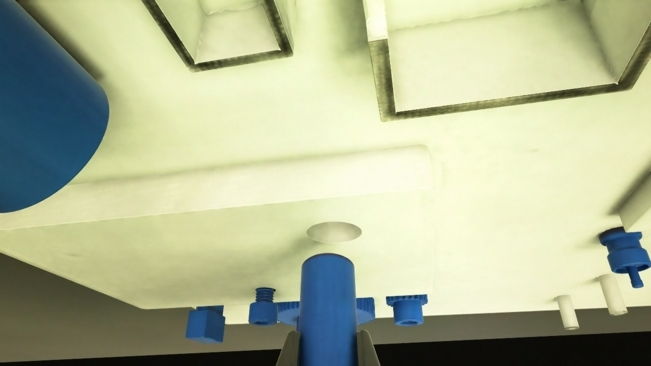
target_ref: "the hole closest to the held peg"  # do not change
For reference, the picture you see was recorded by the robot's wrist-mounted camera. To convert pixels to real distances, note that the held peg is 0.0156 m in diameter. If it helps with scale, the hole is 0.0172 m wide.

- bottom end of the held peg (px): [327, 267]
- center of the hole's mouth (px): [334, 233]
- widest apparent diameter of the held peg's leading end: 53 px
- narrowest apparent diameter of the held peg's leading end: 30 px
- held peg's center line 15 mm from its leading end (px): [328, 314]
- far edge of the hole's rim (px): [334, 243]
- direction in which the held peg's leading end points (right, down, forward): [0.00, -0.71, 0.71]
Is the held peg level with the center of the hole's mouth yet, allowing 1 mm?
no
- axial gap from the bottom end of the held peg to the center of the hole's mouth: 12.1 mm
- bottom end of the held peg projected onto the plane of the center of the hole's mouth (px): [327, 229]
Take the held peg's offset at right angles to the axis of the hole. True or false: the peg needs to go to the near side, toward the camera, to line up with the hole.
False
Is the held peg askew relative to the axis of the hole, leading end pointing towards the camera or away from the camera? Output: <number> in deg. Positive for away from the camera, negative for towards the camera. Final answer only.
16
